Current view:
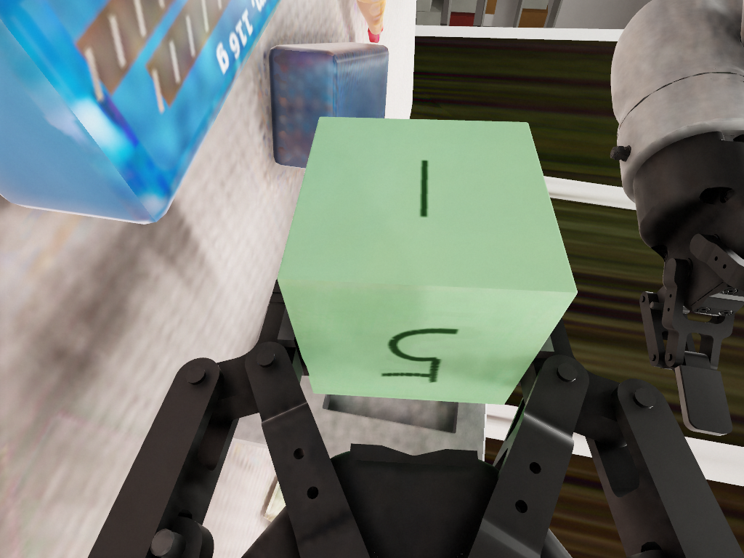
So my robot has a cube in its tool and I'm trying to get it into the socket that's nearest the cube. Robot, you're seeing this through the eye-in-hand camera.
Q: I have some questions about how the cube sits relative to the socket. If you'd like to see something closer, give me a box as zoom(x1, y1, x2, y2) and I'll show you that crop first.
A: zoom(130, 128, 560, 558)
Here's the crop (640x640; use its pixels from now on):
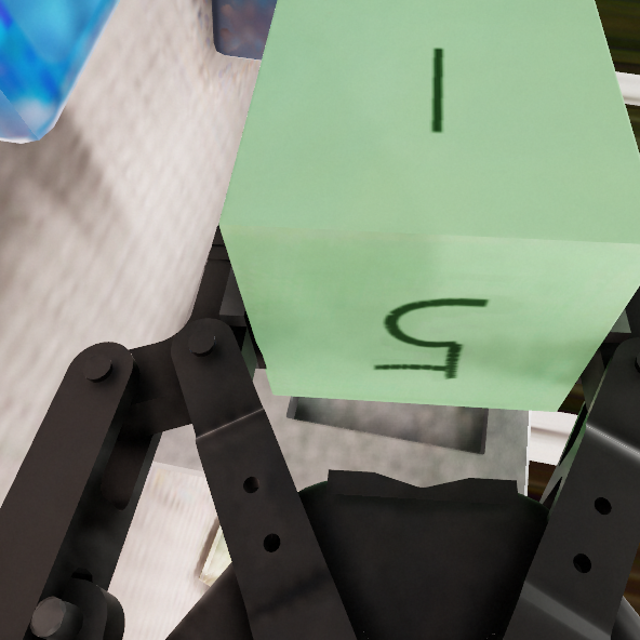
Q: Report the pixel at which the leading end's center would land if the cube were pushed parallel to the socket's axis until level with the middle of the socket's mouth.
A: [410, 358]
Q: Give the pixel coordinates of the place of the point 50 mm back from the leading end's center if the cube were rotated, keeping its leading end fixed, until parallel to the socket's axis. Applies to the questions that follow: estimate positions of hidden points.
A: [420, 182]
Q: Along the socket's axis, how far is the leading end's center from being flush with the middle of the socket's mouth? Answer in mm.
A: 66 mm
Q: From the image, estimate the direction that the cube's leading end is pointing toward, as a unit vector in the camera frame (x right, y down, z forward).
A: [0.01, 0.61, 0.79]
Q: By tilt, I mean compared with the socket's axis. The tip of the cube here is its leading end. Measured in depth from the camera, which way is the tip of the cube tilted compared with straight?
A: Toward the camera
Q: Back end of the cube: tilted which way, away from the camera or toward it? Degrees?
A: Away from the camera, 8°
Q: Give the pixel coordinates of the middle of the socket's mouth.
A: [398, 340]
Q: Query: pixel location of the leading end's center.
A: [414, 283]
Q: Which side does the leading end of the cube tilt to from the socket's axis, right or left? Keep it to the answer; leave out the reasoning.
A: left
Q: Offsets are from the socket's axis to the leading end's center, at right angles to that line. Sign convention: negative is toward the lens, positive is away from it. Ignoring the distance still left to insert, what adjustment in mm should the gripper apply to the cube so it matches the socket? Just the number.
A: 7
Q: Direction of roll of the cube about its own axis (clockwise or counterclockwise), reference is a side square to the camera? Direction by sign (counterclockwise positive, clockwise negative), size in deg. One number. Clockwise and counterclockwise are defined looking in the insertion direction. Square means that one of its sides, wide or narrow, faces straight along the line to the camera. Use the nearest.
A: 5
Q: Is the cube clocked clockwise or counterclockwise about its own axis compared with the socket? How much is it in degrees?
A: counterclockwise, 7°
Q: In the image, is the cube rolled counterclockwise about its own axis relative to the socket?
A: yes
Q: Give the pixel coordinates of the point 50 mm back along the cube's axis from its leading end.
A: [428, 158]
